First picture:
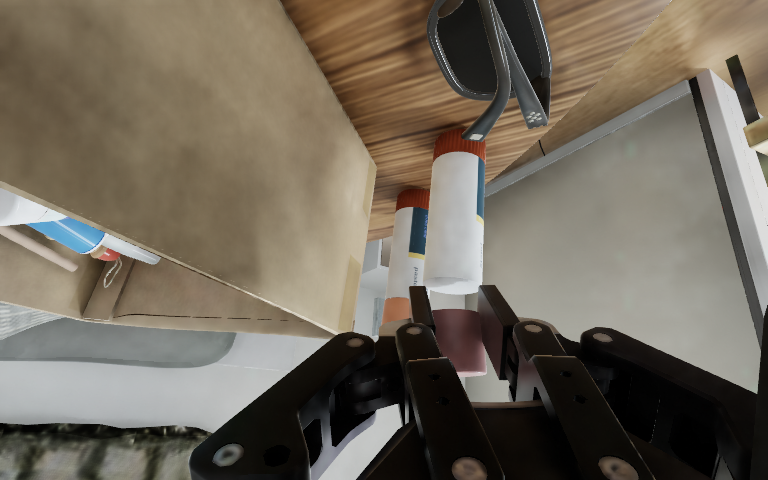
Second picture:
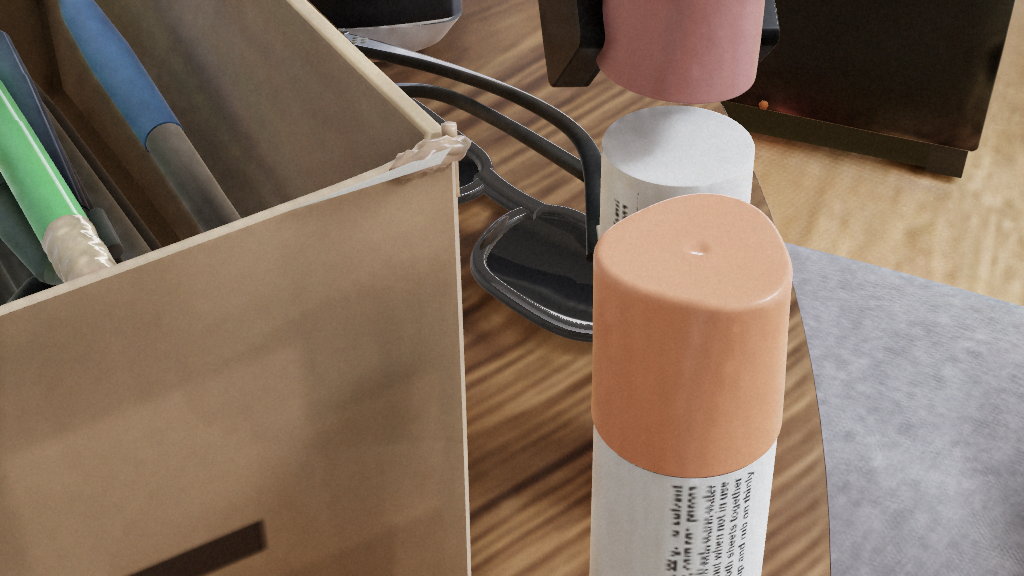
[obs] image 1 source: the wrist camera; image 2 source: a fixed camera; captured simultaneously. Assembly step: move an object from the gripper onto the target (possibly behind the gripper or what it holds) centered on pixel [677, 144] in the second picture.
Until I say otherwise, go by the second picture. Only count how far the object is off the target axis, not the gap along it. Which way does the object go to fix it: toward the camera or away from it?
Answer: Toward the camera, 2.3 mm.
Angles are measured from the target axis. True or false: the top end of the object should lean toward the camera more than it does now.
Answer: True
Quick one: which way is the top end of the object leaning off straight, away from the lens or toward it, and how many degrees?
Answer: Away from the lens, 2°
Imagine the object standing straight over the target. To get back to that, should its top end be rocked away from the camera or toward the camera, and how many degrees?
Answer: Toward the camera, 2 degrees.
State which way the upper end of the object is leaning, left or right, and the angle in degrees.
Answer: Right, 5 degrees
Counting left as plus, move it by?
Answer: -1.2 mm
